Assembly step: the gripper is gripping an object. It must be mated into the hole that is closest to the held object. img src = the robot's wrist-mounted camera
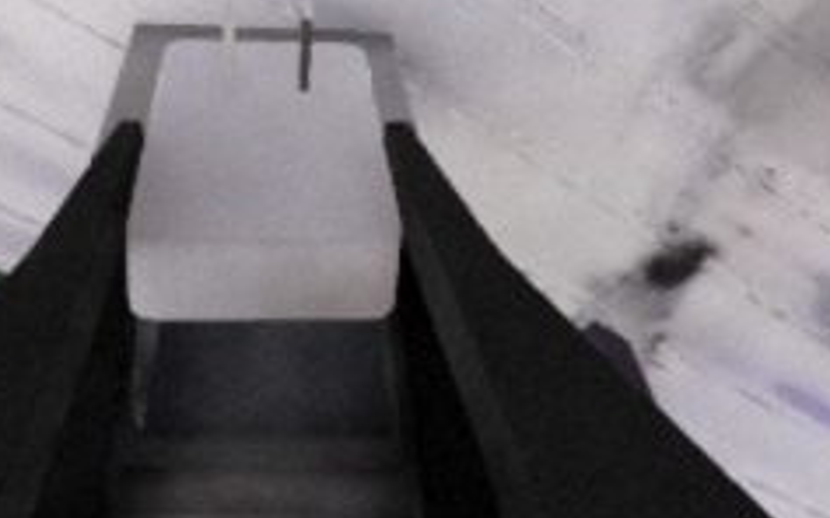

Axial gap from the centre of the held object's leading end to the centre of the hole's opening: 19.6 mm
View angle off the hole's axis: 43 deg
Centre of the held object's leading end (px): (263, 194)
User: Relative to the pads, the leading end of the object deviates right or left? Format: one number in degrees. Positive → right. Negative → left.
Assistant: -1
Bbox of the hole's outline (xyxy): [128, 180, 412, 438]
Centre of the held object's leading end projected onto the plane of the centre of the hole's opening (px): (259, 278)
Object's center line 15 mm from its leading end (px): (266, 120)
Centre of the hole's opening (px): (273, 288)
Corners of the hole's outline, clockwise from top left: (173, 180), (373, 186), (412, 438), (128, 436)
